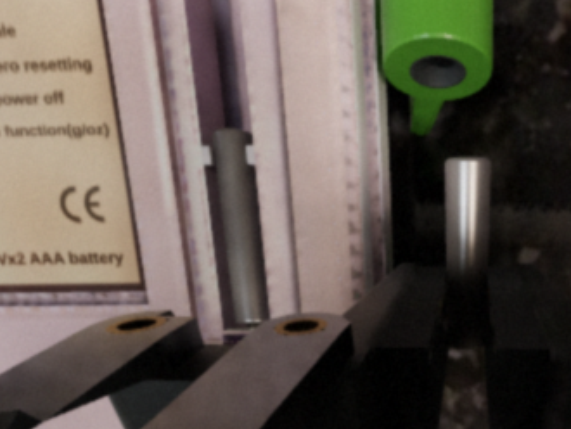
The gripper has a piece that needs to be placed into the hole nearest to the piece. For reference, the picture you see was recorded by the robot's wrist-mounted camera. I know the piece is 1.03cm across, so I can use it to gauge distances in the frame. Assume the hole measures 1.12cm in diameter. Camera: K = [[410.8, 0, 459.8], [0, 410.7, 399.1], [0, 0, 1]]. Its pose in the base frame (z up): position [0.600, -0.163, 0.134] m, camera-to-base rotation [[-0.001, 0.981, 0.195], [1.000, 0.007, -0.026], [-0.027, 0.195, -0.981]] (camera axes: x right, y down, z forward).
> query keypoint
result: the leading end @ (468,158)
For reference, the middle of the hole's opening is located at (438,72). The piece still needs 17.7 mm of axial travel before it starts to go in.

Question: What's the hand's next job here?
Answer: Swing the piece's rear end 14° to the near side, pivoting on its leading end. Move the piece 6.6 mm left and 1.8 mm to the far side. Then guide it straight in.
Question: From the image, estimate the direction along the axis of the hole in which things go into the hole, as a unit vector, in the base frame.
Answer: [-1.00, 0.00, 0.00]
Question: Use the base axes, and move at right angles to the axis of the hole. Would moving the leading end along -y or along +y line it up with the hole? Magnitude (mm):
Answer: -y, 6.6 mm
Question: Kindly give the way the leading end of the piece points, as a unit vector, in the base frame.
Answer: [-0.97, 0.01, 0.24]
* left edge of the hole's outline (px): (412,72)
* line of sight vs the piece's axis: 85°
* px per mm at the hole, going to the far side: 2.7
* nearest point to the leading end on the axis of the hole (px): (439,161)
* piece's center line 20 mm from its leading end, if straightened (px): (468,252)
